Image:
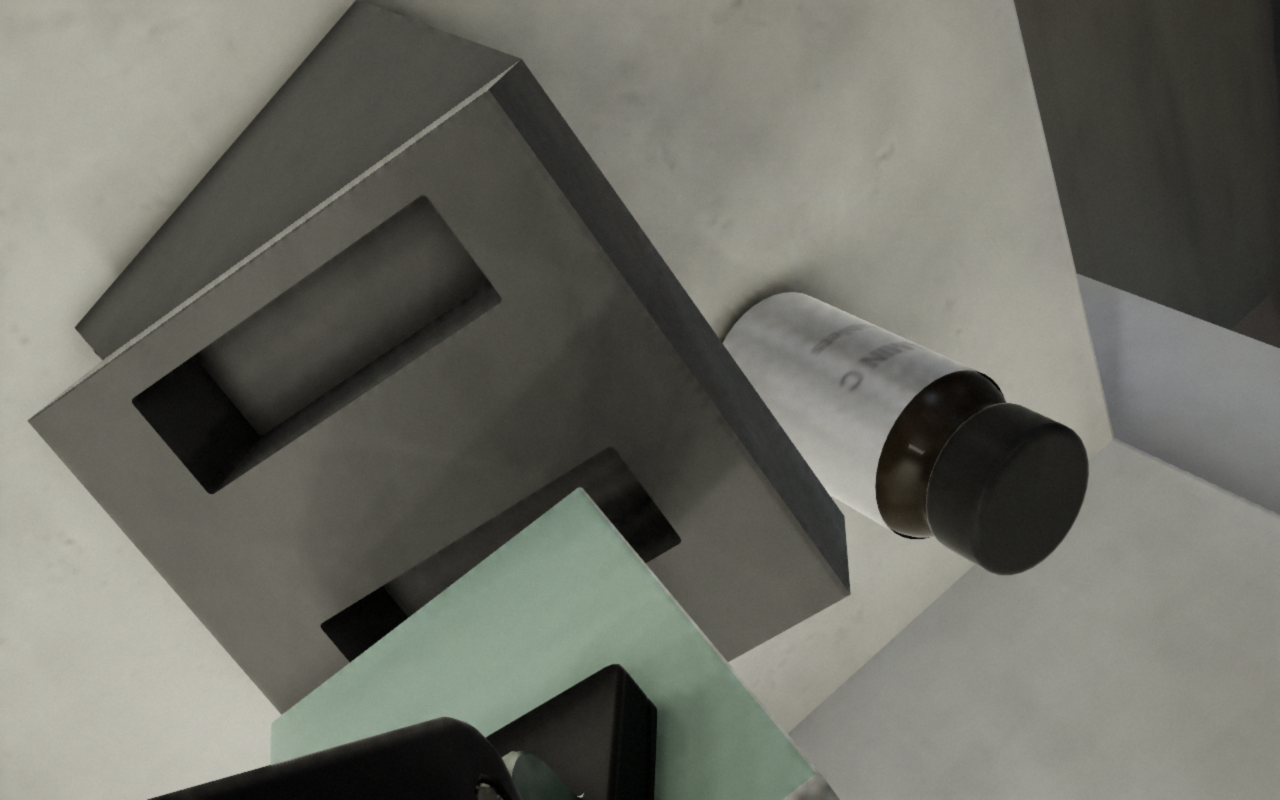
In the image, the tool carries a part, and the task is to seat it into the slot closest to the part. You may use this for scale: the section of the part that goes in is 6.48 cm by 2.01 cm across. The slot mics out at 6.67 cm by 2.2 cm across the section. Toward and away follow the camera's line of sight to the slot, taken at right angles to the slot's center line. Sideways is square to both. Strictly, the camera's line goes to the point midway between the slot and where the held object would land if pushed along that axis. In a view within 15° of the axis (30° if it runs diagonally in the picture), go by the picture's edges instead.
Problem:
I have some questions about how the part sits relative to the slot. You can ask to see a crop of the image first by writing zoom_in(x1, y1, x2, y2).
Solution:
zoom_in(180, 90, 890, 800)
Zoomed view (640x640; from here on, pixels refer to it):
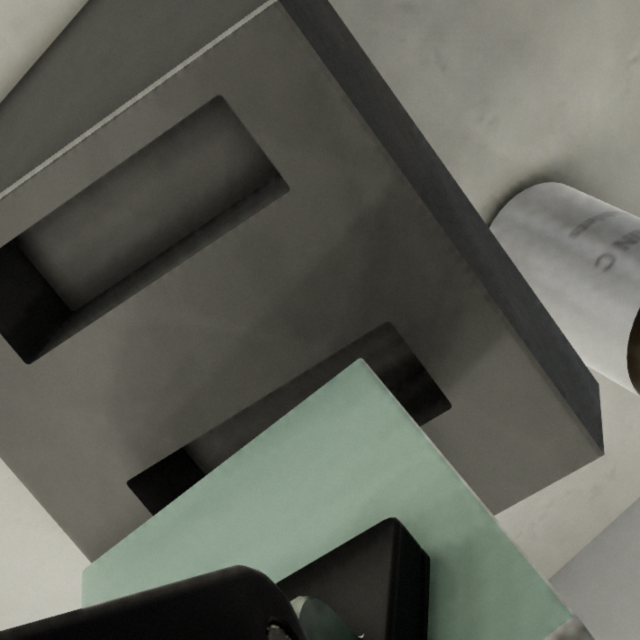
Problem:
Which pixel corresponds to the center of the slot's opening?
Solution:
x=285, y=445
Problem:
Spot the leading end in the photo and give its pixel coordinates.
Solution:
x=254, y=501
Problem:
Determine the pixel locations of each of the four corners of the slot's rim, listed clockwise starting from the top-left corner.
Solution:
x=124, y=482, x=388, y=319, x=453, y=407, x=190, y=560
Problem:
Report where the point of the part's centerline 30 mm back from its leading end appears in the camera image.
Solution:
x=273, y=560
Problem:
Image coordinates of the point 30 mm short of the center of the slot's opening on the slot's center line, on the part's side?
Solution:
x=255, y=525
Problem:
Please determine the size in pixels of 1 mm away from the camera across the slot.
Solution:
4.4
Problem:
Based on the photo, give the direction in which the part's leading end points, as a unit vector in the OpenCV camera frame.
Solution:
[-0.22, -0.17, 0.96]
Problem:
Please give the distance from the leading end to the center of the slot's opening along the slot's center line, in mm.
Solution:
19.4 mm
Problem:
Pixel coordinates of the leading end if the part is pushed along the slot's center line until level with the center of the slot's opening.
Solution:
x=273, y=452
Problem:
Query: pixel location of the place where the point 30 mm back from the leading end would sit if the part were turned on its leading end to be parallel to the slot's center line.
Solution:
x=217, y=594
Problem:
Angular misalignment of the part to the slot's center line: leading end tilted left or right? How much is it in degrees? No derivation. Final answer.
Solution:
Left, 13°
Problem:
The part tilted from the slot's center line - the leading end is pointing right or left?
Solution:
Left
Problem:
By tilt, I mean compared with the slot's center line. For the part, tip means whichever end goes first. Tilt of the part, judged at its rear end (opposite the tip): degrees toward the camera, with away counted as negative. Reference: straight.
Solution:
17°
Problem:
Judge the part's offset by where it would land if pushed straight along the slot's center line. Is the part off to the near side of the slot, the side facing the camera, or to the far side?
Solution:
far
